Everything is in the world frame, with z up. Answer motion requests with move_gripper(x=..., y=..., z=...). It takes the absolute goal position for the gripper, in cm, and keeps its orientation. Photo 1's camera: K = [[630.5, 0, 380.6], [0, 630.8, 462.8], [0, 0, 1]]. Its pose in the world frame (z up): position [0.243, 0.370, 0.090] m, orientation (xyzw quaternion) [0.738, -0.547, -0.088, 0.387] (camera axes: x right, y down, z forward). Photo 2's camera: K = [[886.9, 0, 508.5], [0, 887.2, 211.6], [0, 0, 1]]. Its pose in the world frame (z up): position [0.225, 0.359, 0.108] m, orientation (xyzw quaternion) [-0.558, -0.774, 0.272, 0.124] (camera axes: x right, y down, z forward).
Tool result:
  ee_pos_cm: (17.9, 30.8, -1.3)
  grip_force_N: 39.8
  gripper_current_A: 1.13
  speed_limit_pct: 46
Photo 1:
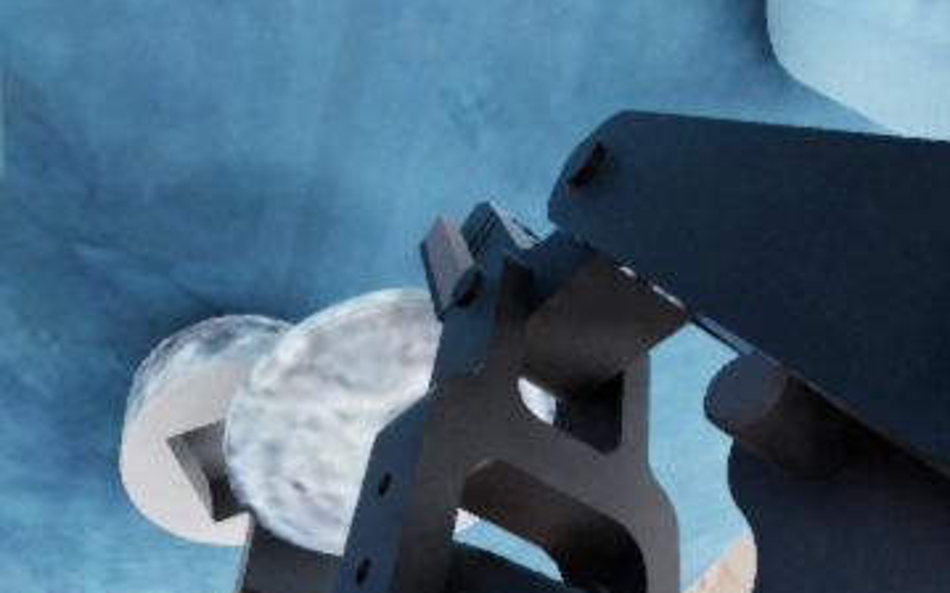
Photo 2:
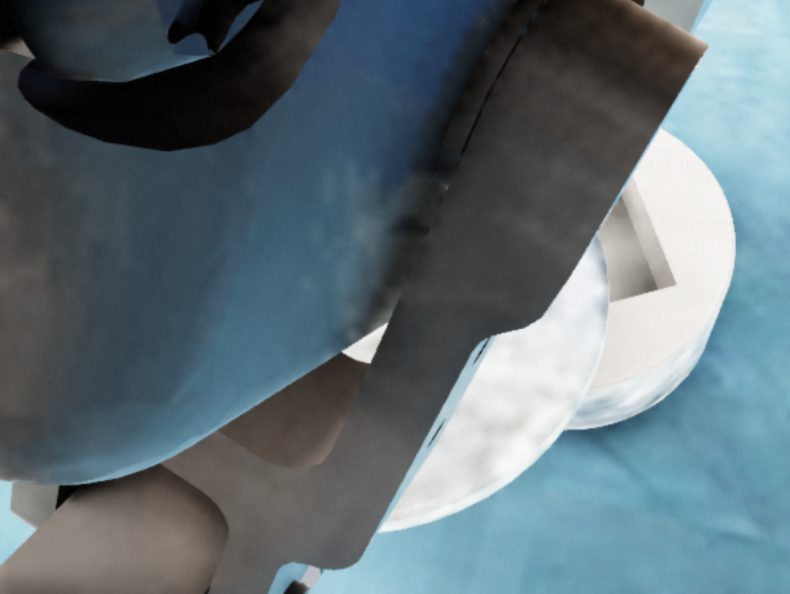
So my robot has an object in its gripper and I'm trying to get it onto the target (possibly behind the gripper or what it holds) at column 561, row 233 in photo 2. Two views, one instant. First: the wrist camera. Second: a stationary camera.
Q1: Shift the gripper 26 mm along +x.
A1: move_gripper(x=20.5, y=30.8, z=-1.3)

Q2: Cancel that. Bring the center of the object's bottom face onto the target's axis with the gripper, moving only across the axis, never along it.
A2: move_gripper(x=14.6, y=32.3, z=-1.3)

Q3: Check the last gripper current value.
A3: 1.13 A
